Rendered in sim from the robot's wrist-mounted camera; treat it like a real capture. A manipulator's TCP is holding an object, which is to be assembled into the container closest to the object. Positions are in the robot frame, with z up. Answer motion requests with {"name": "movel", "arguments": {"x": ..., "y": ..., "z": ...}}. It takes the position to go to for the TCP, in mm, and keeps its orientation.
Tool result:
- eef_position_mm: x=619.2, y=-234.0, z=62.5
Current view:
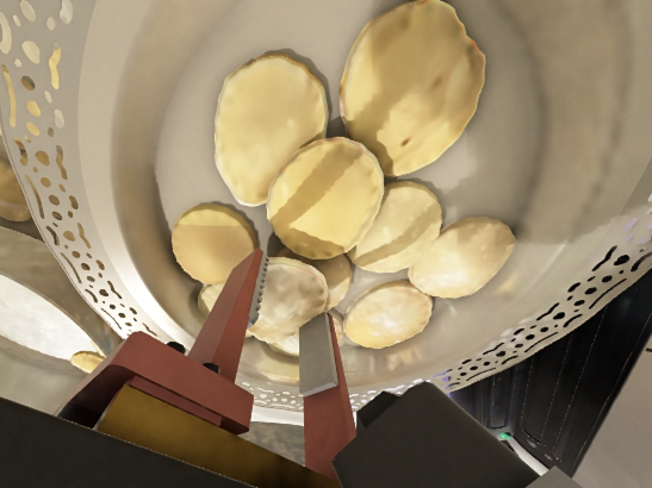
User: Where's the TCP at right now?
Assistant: x=619.2, y=-234.0, z=62.5

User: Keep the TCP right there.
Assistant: {"name": "movel", "arguments": {"x": 619.2, "y": -234.0, "z": 62.5}}

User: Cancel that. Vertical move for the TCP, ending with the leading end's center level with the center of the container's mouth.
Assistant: {"name": "movel", "arguments": {"x": 619.2, "y": -234.0, "z": 56.0}}
